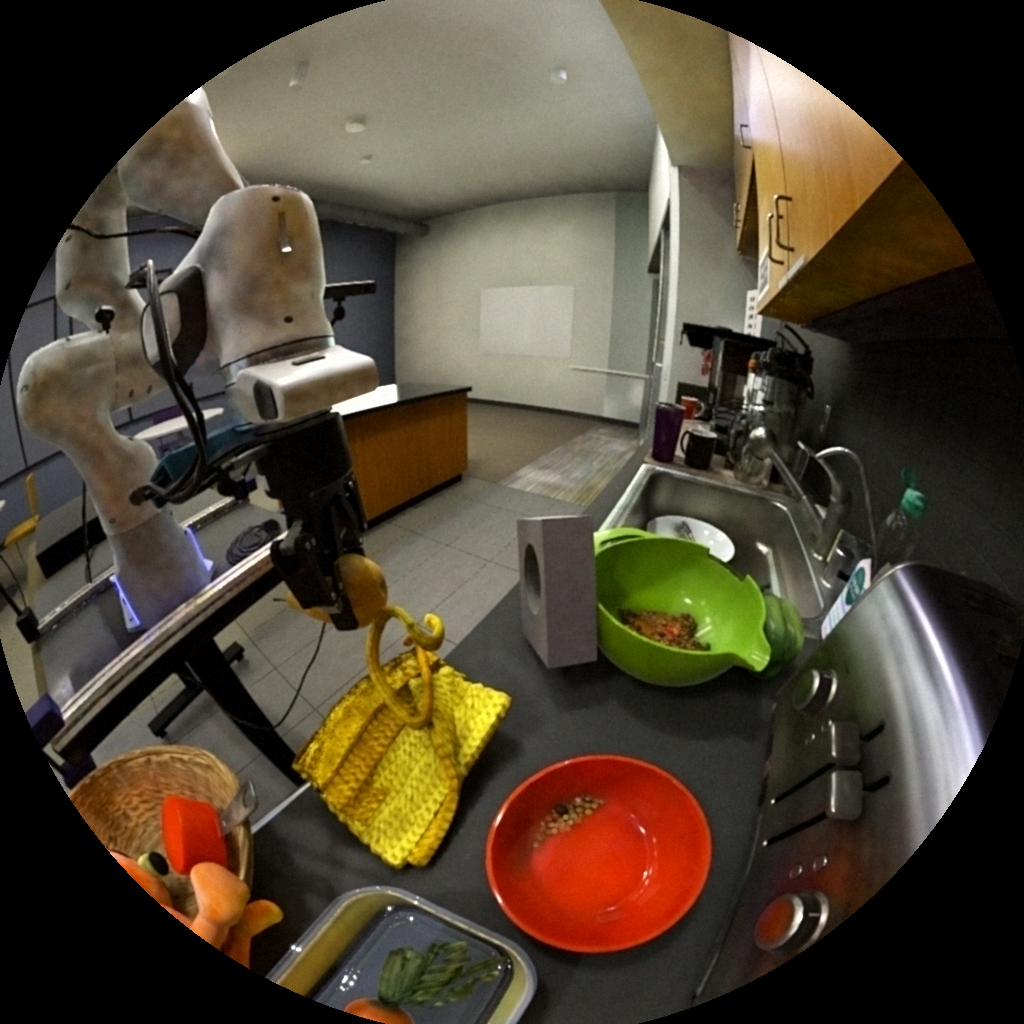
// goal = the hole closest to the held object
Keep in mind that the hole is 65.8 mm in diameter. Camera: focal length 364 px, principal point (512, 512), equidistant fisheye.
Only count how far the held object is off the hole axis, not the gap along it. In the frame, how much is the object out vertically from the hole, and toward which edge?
2 mm, toward the top edge

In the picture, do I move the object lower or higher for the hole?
Move it lower in the picture.

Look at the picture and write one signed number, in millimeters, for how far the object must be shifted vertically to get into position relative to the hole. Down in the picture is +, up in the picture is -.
+2 mm

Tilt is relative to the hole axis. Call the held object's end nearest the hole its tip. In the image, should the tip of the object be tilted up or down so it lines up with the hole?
down

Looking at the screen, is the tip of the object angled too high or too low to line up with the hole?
Too high

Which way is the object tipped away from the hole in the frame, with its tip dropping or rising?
rising

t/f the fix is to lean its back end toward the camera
true

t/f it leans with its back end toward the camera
false

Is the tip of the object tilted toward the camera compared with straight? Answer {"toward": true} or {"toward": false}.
{"toward": true}
